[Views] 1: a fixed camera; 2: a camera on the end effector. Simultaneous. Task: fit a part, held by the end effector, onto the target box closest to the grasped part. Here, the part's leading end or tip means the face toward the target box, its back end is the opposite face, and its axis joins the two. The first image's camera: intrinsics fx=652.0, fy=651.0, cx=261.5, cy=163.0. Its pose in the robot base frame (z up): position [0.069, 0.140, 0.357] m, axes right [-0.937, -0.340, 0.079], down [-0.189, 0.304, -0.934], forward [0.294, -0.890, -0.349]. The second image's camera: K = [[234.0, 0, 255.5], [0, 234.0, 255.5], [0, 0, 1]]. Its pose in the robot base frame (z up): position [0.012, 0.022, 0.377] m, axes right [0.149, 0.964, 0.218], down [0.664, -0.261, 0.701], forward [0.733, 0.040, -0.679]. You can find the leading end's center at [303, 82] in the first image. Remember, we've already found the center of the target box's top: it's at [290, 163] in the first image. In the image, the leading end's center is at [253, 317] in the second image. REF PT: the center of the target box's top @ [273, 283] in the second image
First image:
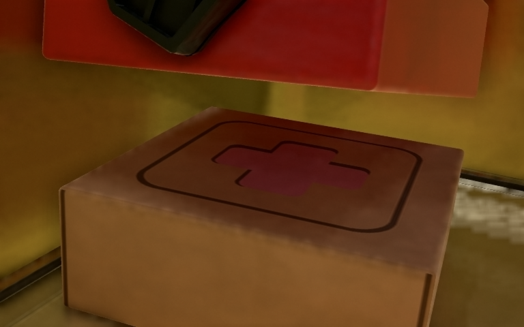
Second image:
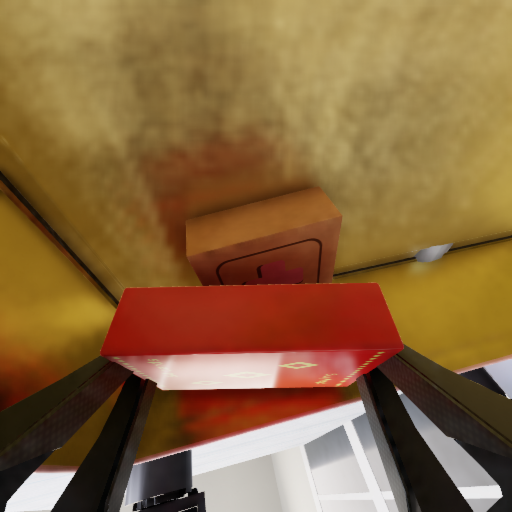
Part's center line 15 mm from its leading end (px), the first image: [311, 4]
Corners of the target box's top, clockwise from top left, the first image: [53, 185], [209, 102], [466, 147], [439, 276]
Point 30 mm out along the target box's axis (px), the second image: [295, 347]
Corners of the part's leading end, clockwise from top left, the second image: [123, 286], [379, 280], [337, 338], [171, 341]
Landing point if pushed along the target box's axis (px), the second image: [247, 293]
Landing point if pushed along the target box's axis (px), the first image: [296, 142]
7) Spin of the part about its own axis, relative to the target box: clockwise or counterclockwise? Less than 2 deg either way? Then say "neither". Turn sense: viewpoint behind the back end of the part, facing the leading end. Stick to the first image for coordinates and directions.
Clockwise
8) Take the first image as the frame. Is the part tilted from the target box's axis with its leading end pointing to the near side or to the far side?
Near side
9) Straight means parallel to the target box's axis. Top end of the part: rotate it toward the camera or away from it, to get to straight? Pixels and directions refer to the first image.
Toward
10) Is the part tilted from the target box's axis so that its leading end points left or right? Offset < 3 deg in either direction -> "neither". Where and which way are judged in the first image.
neither
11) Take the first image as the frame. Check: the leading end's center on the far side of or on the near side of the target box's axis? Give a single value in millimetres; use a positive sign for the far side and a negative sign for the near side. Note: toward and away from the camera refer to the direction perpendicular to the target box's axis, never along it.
13
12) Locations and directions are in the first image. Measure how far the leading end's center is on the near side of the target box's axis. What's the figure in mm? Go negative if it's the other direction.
-13
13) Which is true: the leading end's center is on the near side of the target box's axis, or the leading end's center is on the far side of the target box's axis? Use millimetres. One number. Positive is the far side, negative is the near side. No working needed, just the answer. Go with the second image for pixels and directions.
2
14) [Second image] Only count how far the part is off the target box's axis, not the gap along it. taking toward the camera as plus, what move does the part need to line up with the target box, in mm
+2 mm
